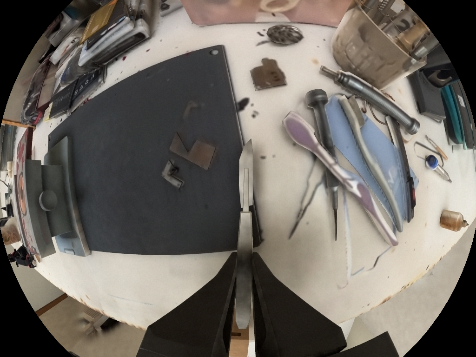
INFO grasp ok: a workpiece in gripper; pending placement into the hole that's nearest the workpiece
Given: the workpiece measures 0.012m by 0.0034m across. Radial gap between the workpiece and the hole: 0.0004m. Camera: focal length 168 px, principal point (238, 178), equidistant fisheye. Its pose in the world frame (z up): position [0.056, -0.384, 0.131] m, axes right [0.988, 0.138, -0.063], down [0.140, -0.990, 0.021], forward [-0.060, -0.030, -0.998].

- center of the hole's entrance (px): (233, 334)
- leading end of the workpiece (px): (242, 328)
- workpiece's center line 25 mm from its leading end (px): (243, 307)
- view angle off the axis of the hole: 35°
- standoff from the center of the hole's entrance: 10.7 mm
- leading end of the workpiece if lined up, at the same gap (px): (233, 327)
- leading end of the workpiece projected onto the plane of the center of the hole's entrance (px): (242, 334)
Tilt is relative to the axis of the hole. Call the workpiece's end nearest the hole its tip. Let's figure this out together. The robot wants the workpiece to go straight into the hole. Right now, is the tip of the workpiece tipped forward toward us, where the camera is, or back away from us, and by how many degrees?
Forward toward us, 4 degrees.
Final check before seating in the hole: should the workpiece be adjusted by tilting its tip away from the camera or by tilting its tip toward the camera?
It should be adjusted by tilting its tip 4° away from the camera.
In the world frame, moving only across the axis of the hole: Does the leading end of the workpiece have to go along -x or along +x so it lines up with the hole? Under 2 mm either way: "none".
-x
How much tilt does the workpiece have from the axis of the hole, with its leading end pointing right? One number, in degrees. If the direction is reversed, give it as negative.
0
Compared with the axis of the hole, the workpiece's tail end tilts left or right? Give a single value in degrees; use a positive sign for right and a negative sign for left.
0
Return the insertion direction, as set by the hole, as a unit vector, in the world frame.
[0.12, -0.99, 0.00]
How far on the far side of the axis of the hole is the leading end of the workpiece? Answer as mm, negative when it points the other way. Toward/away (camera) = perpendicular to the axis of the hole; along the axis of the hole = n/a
-0.6
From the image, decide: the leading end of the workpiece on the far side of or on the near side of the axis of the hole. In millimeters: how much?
0.6 mm to the near side
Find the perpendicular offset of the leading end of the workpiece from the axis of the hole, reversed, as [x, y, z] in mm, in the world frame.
[-7.1, -0.9, -0.2]
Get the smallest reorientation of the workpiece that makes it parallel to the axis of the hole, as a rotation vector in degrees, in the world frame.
[4, 1, 0]
